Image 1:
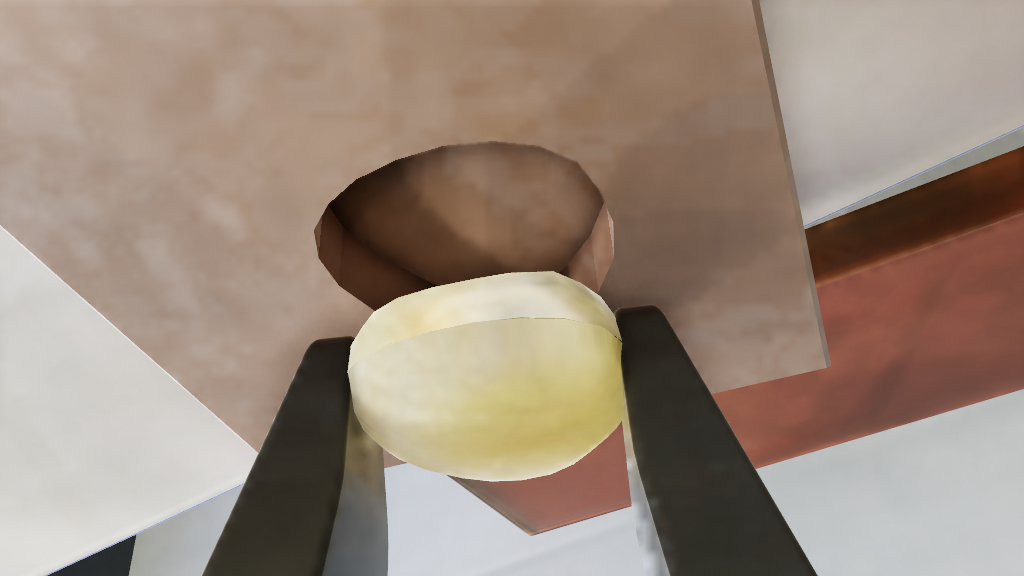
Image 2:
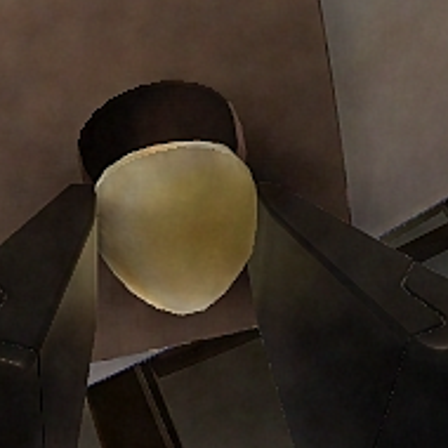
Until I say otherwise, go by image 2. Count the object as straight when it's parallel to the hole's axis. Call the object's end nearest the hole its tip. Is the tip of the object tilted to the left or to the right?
The tip is tilted to the right.

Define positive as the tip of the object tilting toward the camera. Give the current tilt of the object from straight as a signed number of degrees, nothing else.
11

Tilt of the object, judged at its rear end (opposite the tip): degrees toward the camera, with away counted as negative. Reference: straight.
-11°

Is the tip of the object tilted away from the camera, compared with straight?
No

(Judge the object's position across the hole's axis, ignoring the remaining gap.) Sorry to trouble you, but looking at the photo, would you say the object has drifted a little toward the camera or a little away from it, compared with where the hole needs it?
away

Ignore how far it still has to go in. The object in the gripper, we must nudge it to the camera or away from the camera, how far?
To the camera, 5 mm.

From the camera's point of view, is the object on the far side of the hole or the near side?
The far side
